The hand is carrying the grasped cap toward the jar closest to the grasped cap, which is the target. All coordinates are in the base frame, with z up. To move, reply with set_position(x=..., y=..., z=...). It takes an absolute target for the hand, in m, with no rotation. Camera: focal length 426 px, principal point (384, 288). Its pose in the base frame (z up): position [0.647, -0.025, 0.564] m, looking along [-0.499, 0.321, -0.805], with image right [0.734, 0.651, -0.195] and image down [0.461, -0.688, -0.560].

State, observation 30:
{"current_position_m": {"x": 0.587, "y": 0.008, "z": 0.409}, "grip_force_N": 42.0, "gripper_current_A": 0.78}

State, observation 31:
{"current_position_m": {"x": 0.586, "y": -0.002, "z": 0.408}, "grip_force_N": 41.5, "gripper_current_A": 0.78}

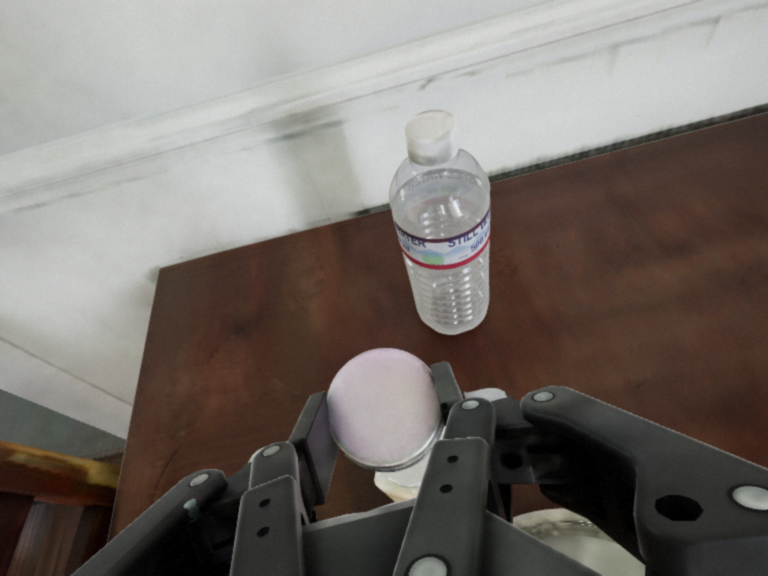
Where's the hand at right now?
{"x": 0.586, "y": -0.002, "z": 0.408}

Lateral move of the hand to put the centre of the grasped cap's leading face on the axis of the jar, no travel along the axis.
set_position(x=0.579, y=0.001, z=0.408)
